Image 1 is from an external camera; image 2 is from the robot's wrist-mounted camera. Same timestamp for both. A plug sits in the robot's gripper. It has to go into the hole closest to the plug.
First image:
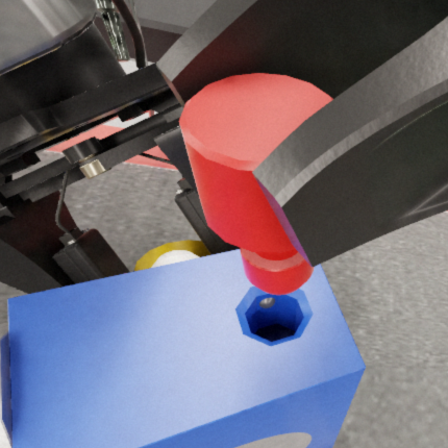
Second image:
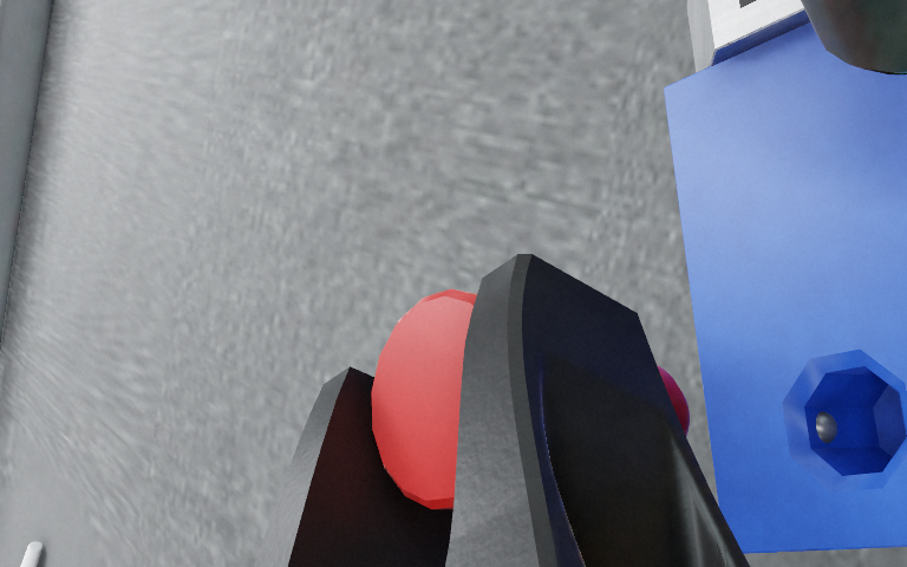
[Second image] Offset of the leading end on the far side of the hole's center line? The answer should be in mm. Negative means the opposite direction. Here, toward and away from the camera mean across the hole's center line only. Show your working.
The second image: leading end at (655, 418), hole at (845, 421)
The first image: leading end at (280, 274), hole at (274, 311)
Let g be the gap along the axis, d the offset away from the second image's camera, and s the offset downward in the second image
s ≈ -0.4 mm
In the second image it looks 26.3 mm out along the axis: 0.51 g + 0.86 d = 26.3
In the first image it looks 8.9 mm out along the axis: 0.48 g - 0.86 d + 0.15 s = 8.9
Solving: g = 35.6 mm, d = 9.5 mm
So: 9.5
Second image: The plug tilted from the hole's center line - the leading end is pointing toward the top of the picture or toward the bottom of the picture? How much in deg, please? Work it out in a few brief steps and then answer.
Leading end at (655, 418)
30 mm back along its center line: (515, 405)
If it were straight, that would be at (504, 418)
The difference has a component of 13.6 px toward the top of the picture
At about 7.8 px/mm, that's 13.6 / 7.8 = 1.7 mm
Its back end leans asin(1.7 / 30) = 3° that way, so its leading end points toward the bottom of the picture
So: 3° down
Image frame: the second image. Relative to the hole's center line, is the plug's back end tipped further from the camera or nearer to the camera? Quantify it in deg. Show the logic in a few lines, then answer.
Leading end at (655, 418)
30 mm back along its center line: (515, 405)
If it were straight, that would be at (504, 418)
The difference has a component of 10.8 px nearer to the camera
At about 5.23 px/mm, that's 10.8 / 5.23 = 2.1 mm
Its back end leans asin(2.1 / 30) = 4° that way, so its leading end points further from the camera
So: 4° nearer
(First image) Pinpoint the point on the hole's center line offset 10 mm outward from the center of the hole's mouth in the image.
(274, 295)
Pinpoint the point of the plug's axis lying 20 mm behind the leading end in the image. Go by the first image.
(275, 216)
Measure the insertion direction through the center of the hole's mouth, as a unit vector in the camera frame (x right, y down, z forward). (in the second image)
[0.77, 0.08, 0.63]
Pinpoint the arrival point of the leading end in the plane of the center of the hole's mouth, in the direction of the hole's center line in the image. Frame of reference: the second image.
(794, 418)
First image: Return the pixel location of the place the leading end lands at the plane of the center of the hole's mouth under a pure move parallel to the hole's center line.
(278, 339)
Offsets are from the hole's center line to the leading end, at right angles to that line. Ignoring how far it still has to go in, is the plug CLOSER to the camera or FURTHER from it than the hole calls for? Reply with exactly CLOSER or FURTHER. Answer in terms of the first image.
CLOSER
